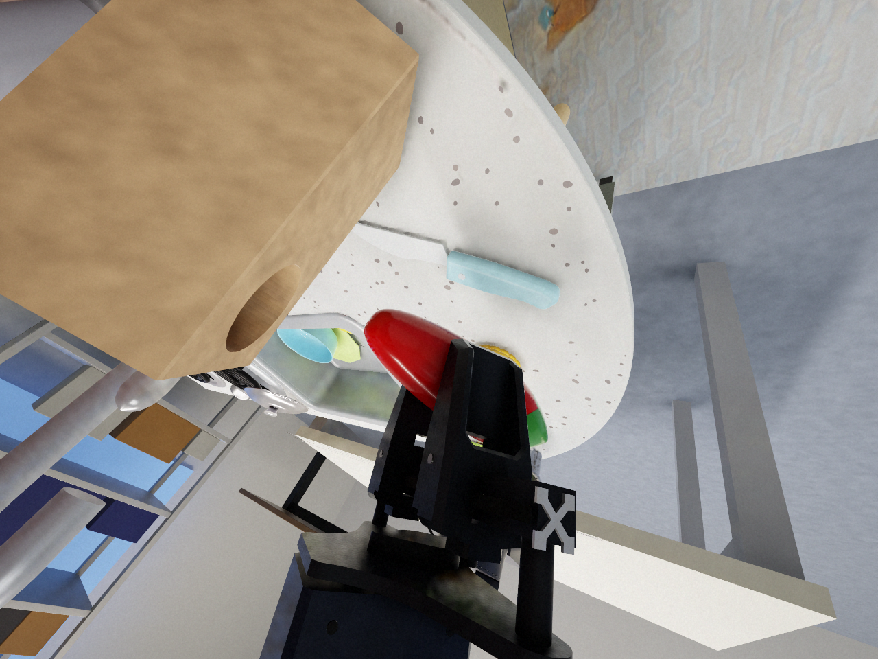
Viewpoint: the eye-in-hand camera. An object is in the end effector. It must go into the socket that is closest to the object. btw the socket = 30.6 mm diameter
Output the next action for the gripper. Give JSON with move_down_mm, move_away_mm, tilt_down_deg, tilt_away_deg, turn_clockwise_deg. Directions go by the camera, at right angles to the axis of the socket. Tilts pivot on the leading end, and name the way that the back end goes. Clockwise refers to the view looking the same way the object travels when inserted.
{"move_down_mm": 14.6, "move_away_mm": -10.4, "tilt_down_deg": -1, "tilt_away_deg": -7, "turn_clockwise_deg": 0}
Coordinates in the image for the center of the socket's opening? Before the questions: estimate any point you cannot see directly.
(267, 308)
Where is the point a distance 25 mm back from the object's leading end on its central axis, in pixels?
(426, 358)
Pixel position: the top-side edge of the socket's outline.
(299, 266)
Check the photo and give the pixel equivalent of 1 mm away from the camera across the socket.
1.2
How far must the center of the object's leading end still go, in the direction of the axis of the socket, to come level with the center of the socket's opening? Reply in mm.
25.2 mm
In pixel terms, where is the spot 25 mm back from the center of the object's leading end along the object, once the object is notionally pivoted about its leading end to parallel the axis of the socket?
(428, 358)
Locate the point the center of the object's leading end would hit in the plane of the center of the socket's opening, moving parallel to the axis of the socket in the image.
(304, 275)
